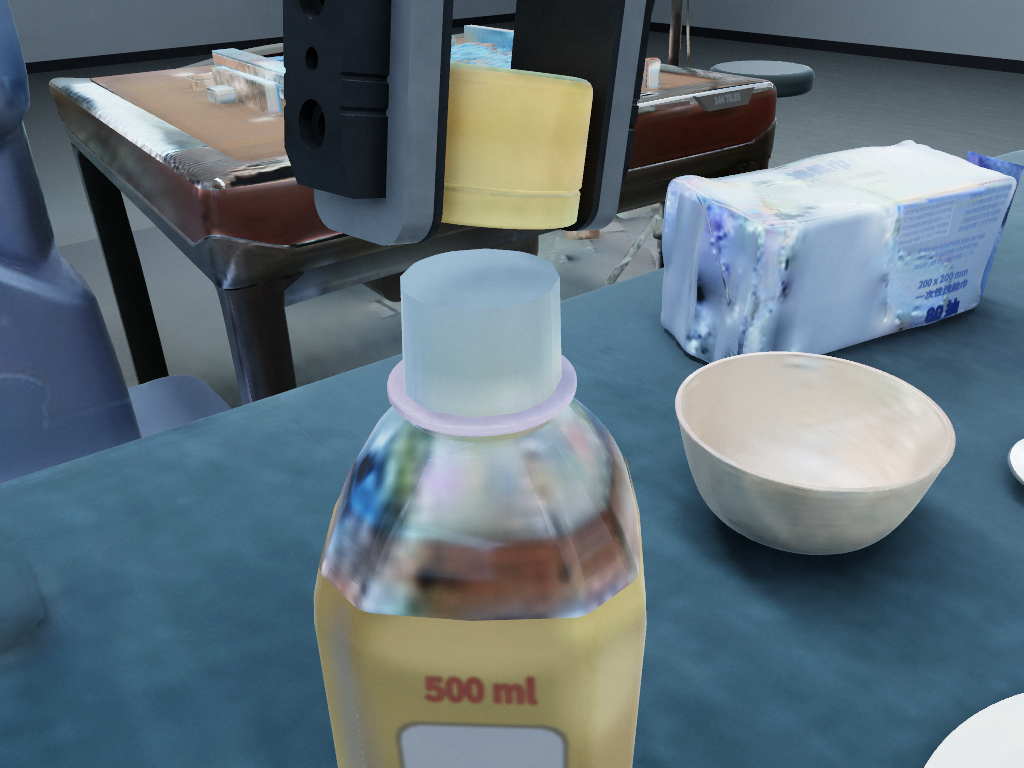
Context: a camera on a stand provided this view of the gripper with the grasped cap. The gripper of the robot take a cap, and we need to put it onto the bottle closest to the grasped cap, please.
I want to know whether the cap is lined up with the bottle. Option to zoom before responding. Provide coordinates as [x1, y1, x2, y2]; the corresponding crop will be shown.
[190, 0, 660, 470]
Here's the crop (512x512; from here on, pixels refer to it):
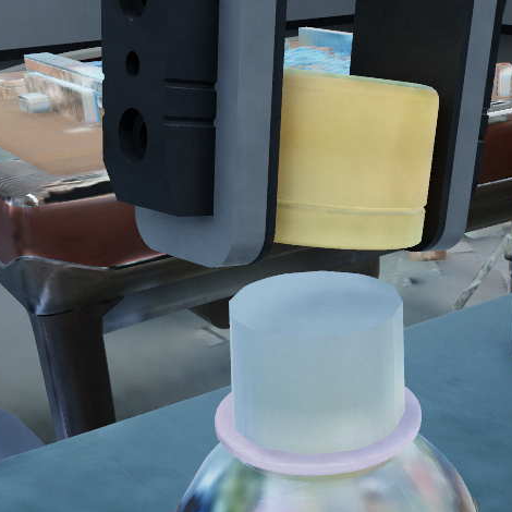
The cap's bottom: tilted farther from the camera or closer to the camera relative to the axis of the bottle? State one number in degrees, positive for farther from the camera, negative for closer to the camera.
-10
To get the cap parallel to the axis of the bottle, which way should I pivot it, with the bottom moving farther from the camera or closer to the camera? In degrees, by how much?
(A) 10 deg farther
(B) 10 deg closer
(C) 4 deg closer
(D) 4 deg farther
A
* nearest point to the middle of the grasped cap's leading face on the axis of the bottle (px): (311, 222)
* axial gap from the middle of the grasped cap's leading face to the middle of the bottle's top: 12.5 mm
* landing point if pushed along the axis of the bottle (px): (314, 309)
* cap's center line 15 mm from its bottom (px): (320, 121)
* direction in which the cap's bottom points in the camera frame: [-0.10, 0.94, 0.33]
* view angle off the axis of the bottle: 68 deg
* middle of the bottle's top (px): (315, 301)
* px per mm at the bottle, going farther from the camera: 2.4
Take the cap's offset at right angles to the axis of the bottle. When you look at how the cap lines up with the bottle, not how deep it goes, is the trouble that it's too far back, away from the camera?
No
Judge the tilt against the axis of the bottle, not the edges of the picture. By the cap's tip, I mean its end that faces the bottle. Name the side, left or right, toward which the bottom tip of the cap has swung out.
left
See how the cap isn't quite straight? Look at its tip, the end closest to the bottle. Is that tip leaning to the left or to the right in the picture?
Left
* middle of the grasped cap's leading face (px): (310, 229)
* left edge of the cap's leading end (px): (199, 218)
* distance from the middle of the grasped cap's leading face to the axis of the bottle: 3.5 mm
